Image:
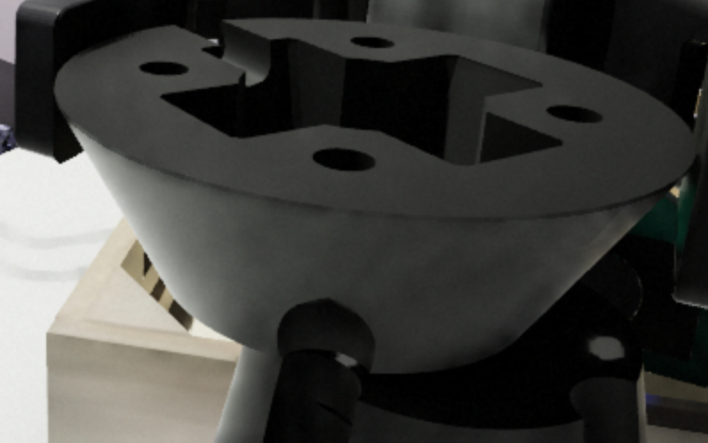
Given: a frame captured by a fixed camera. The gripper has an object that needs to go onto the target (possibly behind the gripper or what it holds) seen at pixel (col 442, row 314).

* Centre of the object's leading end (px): (342, 272)
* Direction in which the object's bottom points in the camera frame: [-0.05, 0.95, 0.29]
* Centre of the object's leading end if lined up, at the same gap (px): (446, 286)
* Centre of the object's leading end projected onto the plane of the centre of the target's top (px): (339, 300)
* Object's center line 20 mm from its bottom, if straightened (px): (355, 126)
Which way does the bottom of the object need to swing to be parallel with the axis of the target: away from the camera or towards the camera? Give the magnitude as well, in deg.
Away, 1°
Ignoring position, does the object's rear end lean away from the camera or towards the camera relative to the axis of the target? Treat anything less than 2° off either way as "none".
none
